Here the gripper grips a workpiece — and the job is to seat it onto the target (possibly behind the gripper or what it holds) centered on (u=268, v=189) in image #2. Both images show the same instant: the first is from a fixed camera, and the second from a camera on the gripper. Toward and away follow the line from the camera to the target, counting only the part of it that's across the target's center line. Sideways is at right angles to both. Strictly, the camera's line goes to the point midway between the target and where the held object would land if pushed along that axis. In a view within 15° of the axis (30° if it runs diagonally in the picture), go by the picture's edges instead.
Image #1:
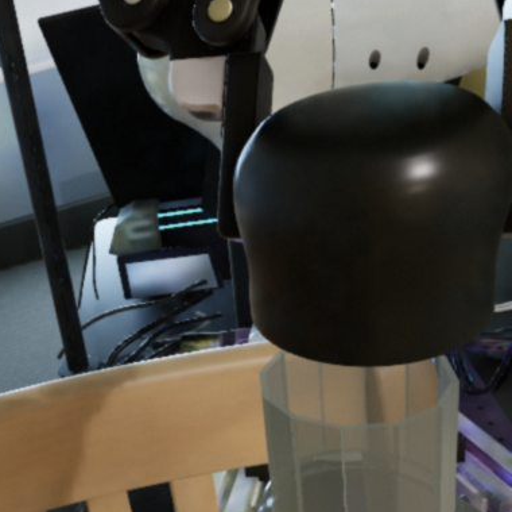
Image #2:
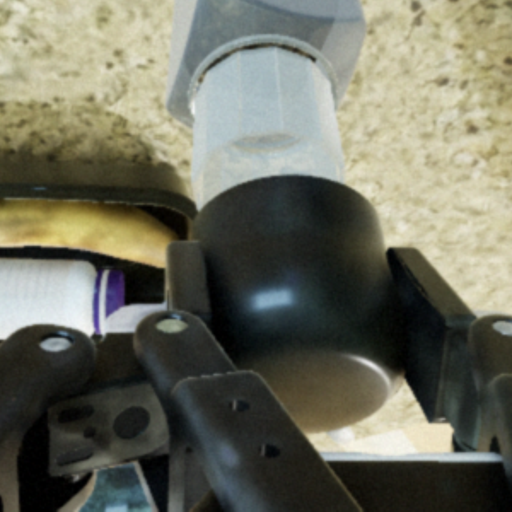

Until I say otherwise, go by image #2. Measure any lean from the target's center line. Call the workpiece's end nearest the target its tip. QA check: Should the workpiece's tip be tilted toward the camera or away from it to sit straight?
The tip should be tilted 4° away from the camera.
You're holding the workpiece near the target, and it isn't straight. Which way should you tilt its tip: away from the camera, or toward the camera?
away
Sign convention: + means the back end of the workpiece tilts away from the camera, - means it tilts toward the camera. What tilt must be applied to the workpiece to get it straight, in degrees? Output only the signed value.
-4
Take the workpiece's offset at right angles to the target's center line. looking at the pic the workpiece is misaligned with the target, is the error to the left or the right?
to the right
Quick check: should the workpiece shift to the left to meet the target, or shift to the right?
It should shift to the left.
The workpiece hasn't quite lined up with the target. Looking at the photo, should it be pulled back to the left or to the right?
It should be pulled back to the left.
